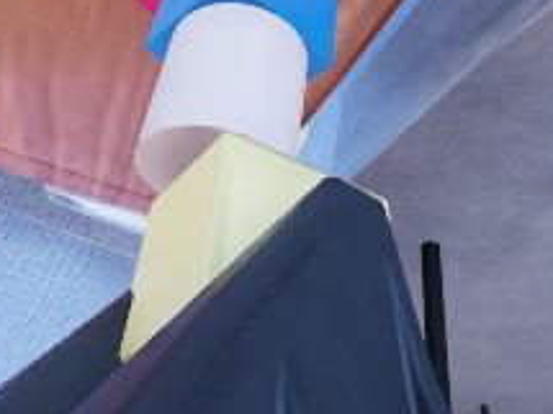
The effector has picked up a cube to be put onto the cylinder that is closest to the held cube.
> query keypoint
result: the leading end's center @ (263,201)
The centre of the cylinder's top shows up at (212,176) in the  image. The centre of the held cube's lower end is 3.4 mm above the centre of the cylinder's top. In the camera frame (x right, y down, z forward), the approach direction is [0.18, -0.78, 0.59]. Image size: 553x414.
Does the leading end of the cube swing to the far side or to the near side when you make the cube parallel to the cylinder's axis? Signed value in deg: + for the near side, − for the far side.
0

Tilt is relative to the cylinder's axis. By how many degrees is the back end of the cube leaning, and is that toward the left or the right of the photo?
3°, toward the right.

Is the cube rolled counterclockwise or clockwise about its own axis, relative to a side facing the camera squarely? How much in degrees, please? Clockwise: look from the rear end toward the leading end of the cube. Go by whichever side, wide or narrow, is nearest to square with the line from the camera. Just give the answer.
clockwise, 30°
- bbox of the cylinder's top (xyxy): [133, 124, 293, 216]
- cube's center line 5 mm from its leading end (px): (260,227)
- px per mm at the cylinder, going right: 5.7
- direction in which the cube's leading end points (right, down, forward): [0.13, -0.79, 0.60]
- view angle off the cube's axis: 59°
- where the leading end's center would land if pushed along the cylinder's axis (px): (265,184)
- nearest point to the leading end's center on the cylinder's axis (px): (208,192)
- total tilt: 3°
